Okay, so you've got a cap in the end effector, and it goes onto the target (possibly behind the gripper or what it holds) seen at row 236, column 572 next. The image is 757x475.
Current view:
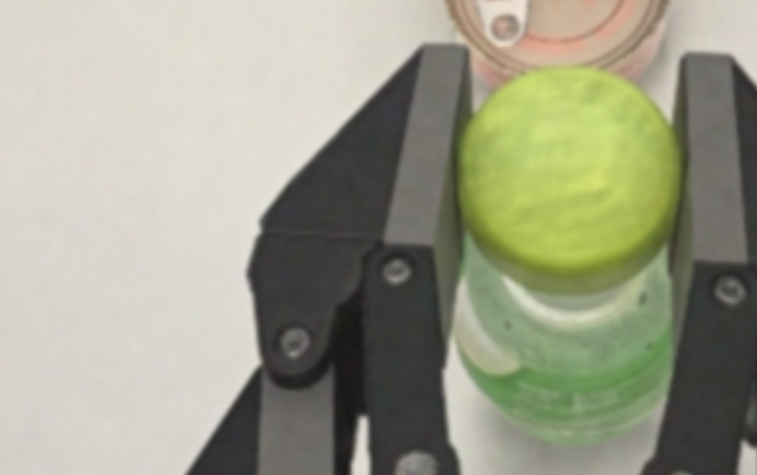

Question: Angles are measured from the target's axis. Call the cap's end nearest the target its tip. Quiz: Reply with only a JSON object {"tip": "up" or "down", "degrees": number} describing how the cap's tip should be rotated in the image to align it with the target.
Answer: {"tip": "up", "degrees": 5}
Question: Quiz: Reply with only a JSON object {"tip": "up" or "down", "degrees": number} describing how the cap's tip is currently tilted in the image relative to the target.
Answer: {"tip": "down", "degrees": 5}
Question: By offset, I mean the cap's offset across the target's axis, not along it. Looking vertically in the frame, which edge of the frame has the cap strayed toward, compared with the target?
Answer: The bottom edge
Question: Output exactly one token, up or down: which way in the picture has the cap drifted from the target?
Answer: down
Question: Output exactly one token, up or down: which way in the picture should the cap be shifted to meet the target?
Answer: up
